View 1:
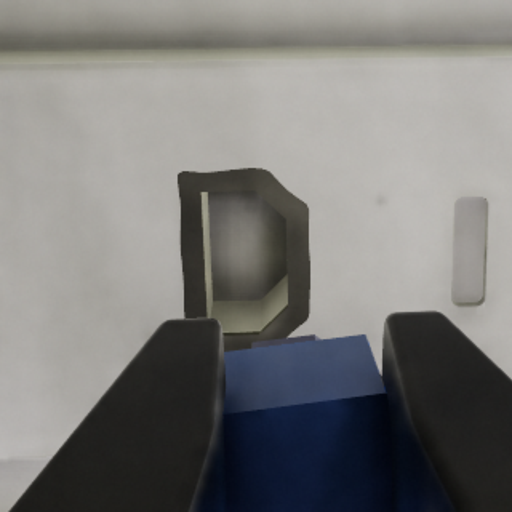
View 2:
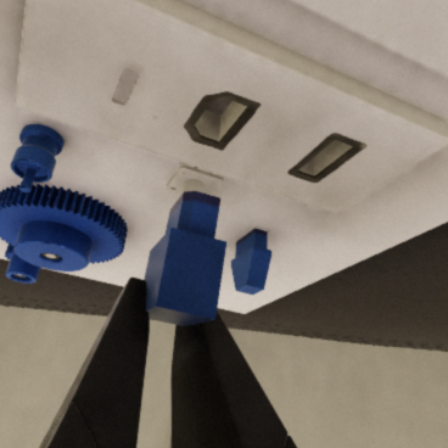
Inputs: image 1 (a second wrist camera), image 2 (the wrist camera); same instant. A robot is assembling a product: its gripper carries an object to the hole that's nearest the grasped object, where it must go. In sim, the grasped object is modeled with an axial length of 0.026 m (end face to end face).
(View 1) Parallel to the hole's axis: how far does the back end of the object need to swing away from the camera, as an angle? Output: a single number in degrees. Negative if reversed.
+9
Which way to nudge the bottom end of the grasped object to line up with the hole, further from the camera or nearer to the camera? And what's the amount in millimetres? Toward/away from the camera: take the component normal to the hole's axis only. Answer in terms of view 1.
4.0 mm nearer
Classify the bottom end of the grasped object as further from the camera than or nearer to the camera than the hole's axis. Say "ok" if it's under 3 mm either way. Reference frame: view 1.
further
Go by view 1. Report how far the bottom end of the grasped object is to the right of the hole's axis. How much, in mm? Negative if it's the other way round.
+6.4
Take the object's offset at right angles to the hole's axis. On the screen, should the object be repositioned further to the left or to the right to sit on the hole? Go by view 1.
It should be repositioned further to the left.
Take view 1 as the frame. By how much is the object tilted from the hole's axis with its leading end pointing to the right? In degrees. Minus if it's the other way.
-1
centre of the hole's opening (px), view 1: (245, 264)
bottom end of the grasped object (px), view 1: (304, 422)
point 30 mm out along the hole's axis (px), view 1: (236, 373)
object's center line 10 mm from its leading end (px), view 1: (308, 461)
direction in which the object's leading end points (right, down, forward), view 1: [-0.09, -0.16, 0.98]
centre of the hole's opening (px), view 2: (217, 120)
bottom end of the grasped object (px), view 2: (192, 205)
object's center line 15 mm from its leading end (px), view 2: (181, 267)
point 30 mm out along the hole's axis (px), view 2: (209, 212)
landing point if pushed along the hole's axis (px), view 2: (204, 104)
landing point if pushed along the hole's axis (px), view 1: (298, 296)
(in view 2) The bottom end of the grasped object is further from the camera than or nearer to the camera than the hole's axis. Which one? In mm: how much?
6.3 mm nearer
